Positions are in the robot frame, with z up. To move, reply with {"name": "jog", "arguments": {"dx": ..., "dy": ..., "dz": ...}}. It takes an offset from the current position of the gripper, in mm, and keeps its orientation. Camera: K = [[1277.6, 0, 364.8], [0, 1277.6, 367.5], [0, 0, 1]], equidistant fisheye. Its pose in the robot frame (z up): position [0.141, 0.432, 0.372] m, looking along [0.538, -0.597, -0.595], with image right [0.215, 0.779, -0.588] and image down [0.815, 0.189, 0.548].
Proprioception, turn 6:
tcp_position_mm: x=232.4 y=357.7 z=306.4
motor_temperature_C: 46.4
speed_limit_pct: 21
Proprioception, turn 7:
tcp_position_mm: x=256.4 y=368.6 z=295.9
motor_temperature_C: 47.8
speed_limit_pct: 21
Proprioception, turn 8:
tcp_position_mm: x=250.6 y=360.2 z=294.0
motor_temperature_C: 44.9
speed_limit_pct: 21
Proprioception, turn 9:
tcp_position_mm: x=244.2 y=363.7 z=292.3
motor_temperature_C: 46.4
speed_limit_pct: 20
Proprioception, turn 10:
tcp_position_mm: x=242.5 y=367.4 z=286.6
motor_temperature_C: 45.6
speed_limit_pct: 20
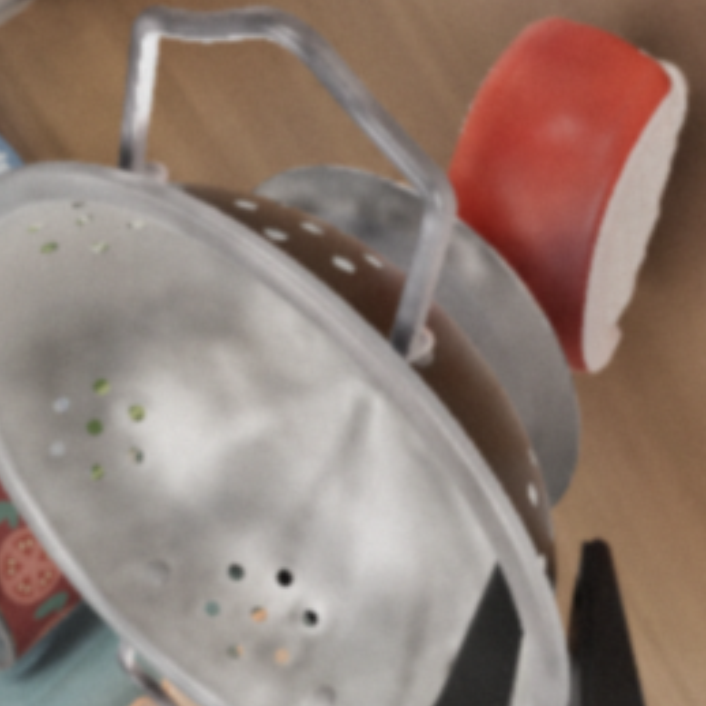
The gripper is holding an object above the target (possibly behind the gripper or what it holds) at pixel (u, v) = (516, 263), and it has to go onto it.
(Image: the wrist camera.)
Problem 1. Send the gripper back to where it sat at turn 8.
{"name": "jog", "arguments": {"dx": 8.1, "dy": -7.2, "dz": 7.4}}
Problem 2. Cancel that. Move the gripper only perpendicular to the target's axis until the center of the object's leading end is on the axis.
{"name": "jog", "arguments": {"dx": -1.4, "dy": 5.0, "dz": 0.0}}
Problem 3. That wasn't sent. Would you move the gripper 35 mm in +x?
{"name": "jog", "arguments": {"dx": 35.0, "dy": 0.0, "dz": 0.0}}
